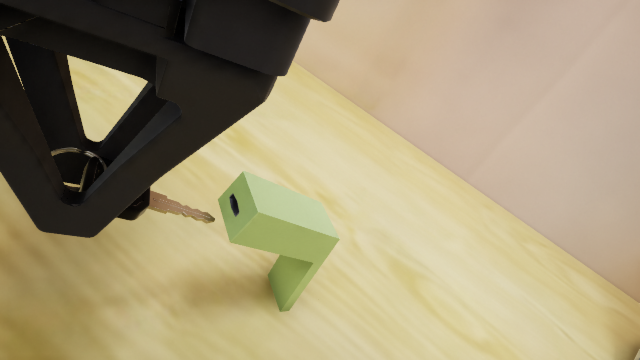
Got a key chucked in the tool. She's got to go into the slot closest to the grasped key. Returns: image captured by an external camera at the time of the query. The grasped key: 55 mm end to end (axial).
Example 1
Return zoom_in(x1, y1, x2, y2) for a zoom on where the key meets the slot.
zoom_in(130, 130, 270, 270)
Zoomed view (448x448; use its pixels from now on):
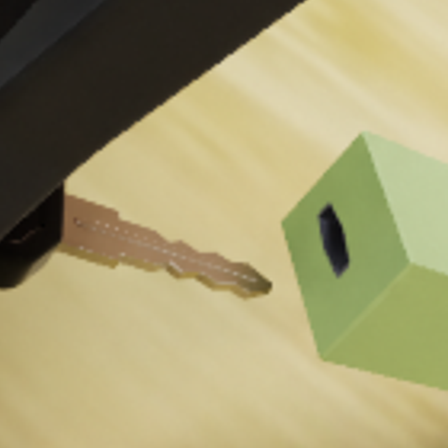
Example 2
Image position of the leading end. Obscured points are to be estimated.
(269, 288)
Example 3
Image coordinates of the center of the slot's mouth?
(333, 239)
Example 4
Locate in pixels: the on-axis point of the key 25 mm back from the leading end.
(51, 218)
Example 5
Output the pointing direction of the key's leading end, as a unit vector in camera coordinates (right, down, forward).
[0.74, 0.35, 0.58]
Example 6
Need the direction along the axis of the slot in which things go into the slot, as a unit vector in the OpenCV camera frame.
[0.65, 0.31, 0.70]
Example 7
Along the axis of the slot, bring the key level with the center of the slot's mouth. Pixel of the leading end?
(289, 294)
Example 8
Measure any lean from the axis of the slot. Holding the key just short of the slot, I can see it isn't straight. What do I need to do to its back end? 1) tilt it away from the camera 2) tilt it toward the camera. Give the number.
2
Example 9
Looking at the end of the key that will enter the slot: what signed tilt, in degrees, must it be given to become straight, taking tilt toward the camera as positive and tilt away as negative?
-9°
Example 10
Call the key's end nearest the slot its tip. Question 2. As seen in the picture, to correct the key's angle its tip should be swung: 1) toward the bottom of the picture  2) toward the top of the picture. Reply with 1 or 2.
2
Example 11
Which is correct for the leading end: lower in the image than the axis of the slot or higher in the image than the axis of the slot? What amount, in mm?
Lower, 7.4 mm
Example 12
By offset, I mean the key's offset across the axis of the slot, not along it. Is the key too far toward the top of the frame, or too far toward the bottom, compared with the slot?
Too far toward the bottom
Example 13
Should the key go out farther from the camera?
No
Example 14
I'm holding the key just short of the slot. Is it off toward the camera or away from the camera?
It's off away from the camera.
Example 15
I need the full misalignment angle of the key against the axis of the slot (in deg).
9°
